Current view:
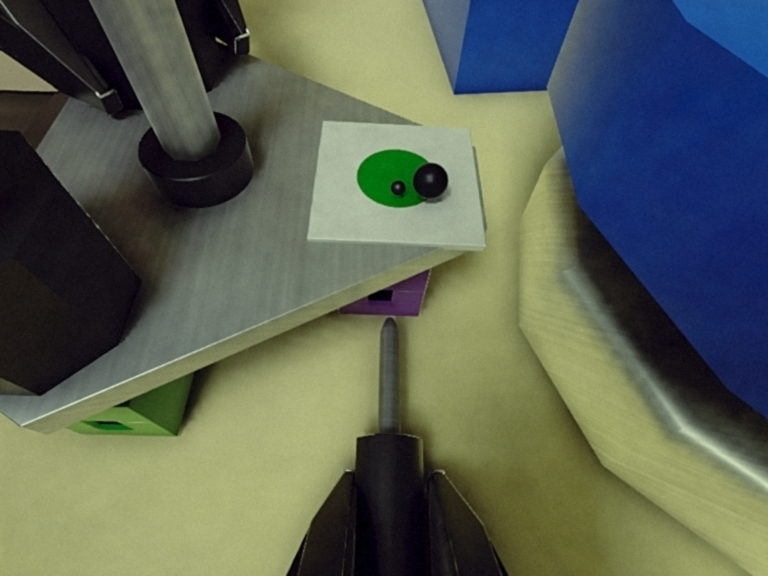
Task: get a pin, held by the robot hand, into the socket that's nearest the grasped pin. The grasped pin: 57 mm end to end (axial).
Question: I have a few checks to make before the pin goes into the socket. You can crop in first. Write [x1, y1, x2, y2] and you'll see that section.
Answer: [260, 240, 450, 430]
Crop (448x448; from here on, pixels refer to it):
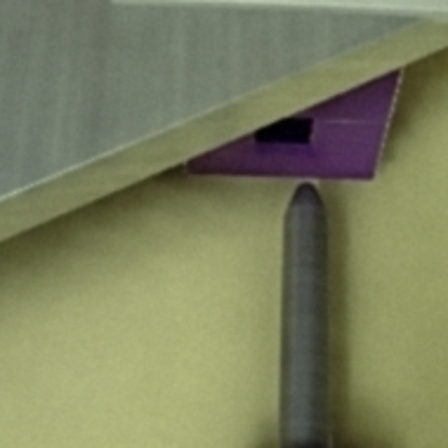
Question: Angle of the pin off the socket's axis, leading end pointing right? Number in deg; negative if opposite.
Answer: 0
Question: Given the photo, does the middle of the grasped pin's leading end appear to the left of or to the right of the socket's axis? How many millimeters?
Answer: right, 2.5 mm
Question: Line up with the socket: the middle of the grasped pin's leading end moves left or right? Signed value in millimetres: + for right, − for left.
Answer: -2.5
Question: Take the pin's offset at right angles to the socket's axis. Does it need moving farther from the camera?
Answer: No.
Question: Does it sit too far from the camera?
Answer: Yes.
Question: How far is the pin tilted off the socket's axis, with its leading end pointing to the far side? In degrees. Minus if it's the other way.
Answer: -2
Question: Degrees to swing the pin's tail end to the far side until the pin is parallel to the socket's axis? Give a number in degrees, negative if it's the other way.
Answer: -2
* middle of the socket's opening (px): x=284, y=134
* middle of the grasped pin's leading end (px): x=306, y=184
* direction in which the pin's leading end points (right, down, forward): [0.01, -0.87, 0.49]
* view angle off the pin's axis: 65°
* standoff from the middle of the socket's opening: 5.1 mm
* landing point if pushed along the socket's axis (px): x=306, y=142
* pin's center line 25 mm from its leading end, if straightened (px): x=303, y=421
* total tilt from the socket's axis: 2°
